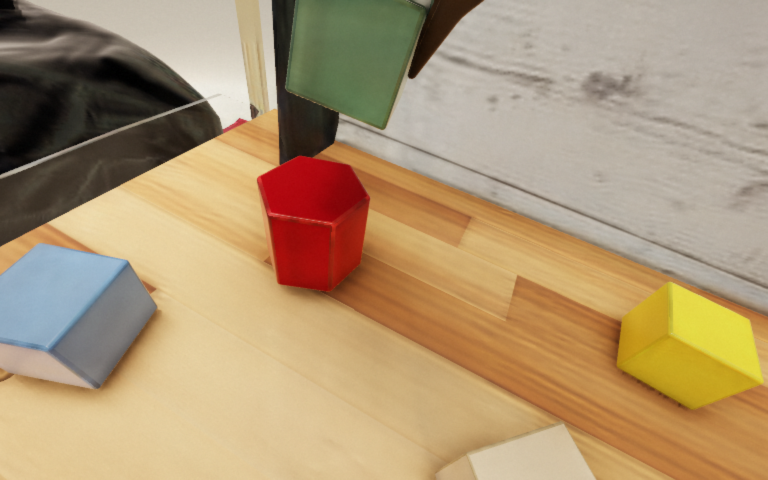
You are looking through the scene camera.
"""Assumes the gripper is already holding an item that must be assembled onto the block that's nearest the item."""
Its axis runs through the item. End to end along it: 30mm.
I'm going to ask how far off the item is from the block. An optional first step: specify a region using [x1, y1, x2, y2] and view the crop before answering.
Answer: [170, 0, 530, 360]
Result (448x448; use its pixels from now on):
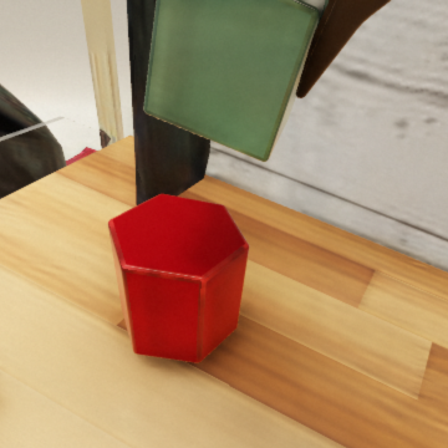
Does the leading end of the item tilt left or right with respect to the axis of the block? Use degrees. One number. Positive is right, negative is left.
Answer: -10.1
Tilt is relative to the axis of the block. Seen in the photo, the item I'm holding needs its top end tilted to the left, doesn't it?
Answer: Yes
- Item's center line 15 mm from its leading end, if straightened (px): (227, 51)
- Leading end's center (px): (222, 119)
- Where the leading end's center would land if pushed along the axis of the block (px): (214, 229)
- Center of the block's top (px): (178, 231)
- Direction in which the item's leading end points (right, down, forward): [-0.31, 0.68, 0.66]
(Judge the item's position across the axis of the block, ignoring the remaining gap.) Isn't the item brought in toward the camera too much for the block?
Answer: No
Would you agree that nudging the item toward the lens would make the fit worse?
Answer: No
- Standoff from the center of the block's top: 33.7 mm
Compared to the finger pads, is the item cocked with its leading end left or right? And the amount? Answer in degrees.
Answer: 0.3 degrees left
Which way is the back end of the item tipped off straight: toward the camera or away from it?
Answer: The back end is tipped away from the camera.
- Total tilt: 10.2 degrees
